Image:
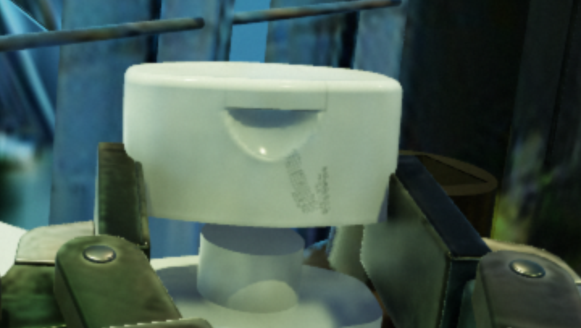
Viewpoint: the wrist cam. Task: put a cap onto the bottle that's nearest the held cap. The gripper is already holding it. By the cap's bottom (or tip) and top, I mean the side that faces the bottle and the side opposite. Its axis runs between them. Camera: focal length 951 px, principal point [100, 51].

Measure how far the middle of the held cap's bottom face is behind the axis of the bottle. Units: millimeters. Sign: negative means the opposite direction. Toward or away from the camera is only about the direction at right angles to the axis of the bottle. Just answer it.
-0.3

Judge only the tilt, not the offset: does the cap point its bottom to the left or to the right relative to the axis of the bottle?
right

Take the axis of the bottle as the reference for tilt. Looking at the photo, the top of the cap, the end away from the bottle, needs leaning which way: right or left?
right

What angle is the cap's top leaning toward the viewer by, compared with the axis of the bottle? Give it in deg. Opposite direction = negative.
-4.7

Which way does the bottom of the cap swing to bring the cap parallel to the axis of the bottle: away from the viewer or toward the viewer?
away
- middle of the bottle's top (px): [252, 234]
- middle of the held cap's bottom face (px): [254, 204]
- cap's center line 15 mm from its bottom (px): [258, 119]
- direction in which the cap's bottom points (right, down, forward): [-0.03, 1.00, 0.09]

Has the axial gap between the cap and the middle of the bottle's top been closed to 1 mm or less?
no
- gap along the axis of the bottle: 5.6 mm
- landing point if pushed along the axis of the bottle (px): [251, 235]
